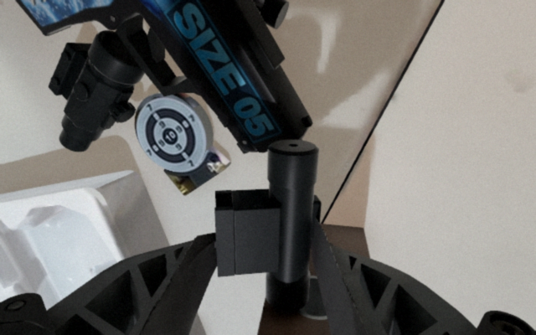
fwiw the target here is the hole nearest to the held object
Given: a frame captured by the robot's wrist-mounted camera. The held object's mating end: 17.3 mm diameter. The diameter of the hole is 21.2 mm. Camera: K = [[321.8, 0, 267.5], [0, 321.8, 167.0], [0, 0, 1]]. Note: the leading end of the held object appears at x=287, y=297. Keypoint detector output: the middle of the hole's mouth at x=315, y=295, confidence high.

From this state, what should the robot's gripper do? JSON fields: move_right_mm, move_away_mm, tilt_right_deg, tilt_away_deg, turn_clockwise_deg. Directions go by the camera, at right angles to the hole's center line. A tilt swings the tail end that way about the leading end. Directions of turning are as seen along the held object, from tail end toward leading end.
{"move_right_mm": 11.5, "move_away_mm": 4.2, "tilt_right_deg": 0, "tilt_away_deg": -2, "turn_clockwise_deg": 0}

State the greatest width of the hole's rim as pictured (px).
52 px

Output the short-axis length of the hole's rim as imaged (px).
37 px

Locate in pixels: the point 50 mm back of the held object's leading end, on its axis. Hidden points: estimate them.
x=291, y=183

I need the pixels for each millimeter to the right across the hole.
2.4

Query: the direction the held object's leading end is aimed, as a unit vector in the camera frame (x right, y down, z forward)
[-0.01, 0.94, 0.34]

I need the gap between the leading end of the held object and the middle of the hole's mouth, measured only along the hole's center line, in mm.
1.4 mm

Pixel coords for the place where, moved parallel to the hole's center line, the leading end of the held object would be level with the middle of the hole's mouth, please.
x=286, y=300
